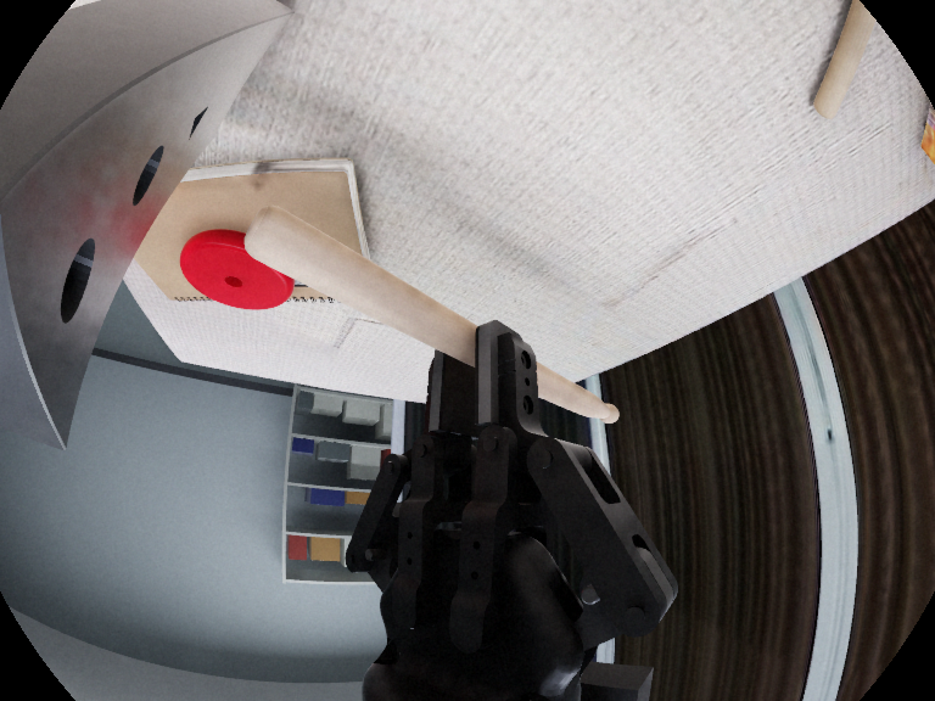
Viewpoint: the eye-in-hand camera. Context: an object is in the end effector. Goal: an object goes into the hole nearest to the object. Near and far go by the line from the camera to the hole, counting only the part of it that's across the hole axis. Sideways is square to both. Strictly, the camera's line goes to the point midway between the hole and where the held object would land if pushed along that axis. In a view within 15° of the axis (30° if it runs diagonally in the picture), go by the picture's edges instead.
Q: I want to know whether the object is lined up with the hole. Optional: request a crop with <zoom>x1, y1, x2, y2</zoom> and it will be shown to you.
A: <zoom>70, 0, 460, 390</zoom>
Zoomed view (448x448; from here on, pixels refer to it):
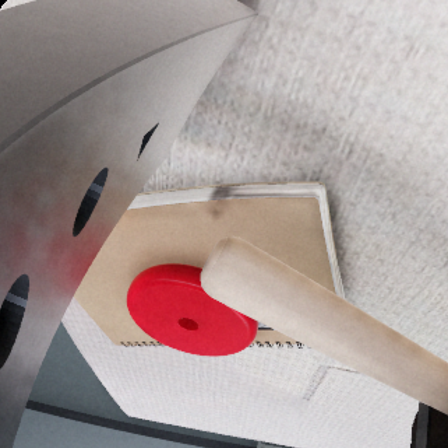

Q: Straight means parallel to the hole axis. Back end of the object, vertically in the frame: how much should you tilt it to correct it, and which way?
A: 2°, up

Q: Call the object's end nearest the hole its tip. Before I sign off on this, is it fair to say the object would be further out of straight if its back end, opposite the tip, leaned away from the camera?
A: No

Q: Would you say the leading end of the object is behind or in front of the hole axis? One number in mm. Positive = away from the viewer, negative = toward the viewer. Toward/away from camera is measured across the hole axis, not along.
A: -2.0

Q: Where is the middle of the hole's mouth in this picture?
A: (90, 201)

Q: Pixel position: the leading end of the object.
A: (208, 258)

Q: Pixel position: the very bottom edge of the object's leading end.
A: (196, 283)

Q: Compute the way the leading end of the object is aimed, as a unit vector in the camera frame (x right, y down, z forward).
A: [-0.66, -0.33, -0.68]

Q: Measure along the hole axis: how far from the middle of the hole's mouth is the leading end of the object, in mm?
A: 32.4 mm
